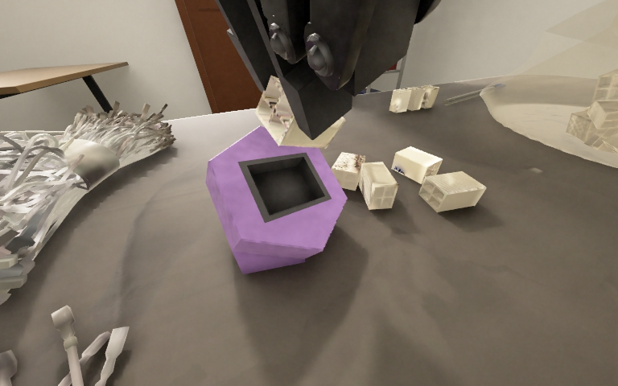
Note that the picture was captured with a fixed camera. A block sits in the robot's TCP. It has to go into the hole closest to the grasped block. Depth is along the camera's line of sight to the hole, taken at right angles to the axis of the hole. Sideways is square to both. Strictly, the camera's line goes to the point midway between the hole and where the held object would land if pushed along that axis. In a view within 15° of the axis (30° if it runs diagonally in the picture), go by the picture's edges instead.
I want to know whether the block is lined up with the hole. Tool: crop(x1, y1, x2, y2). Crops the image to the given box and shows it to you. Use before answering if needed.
crop(170, 70, 370, 270)
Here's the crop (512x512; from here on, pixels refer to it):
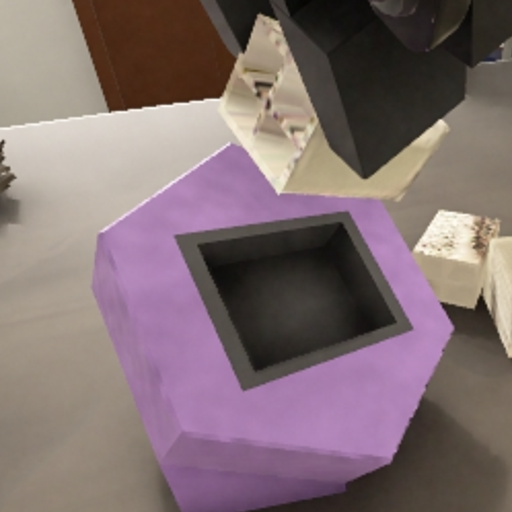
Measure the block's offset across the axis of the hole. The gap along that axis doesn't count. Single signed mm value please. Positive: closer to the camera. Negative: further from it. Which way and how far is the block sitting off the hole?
-8
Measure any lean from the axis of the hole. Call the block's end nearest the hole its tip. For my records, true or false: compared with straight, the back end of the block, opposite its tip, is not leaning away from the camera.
False
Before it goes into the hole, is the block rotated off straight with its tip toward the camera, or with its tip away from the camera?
It's rotated with its tip toward the camera.
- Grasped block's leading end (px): (314, 159)
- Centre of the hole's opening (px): (304, 286)
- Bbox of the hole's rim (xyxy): [196, 221, 397, 371]
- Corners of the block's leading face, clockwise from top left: (217, 110), (340, 134), (398, 202), (279, 195)
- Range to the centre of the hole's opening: 8.4 cm
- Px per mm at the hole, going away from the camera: 4.7
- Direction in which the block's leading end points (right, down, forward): [-0.50, 0.64, 0.58]
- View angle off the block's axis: 67 degrees
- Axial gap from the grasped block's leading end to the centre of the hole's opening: 17 mm
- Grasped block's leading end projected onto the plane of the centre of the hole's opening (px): (275, 227)
